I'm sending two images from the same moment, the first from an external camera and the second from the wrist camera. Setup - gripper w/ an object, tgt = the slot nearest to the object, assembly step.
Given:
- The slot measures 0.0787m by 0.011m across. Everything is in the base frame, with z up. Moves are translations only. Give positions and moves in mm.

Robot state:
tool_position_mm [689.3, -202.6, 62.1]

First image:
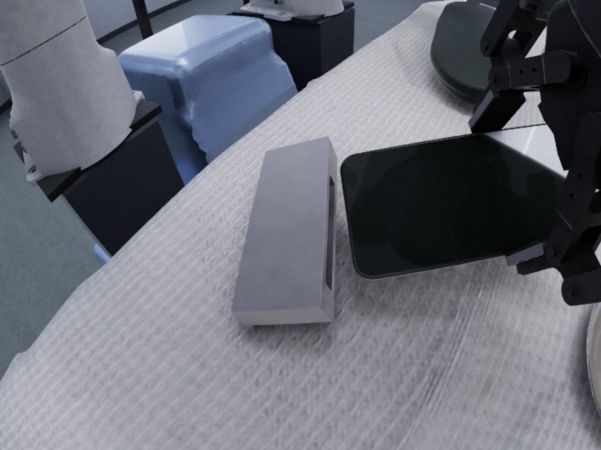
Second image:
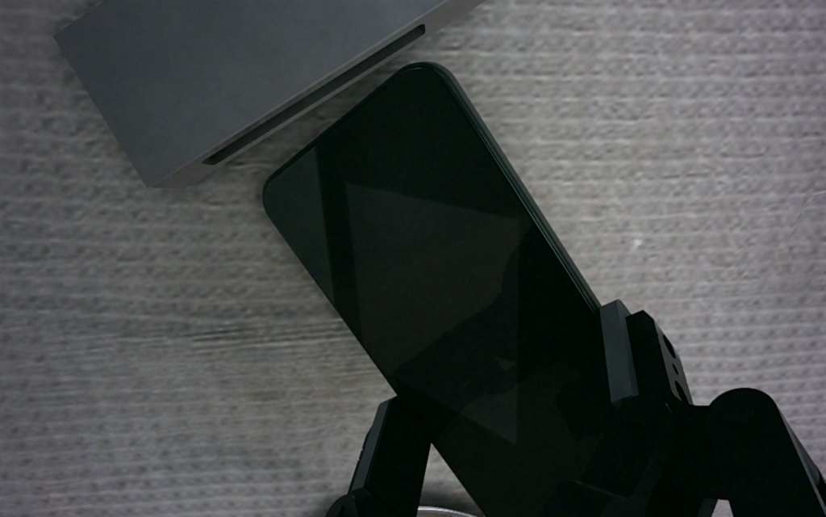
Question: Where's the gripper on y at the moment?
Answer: -202.6 mm
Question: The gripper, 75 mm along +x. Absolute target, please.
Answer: [764.3, -202.6, 62.1]
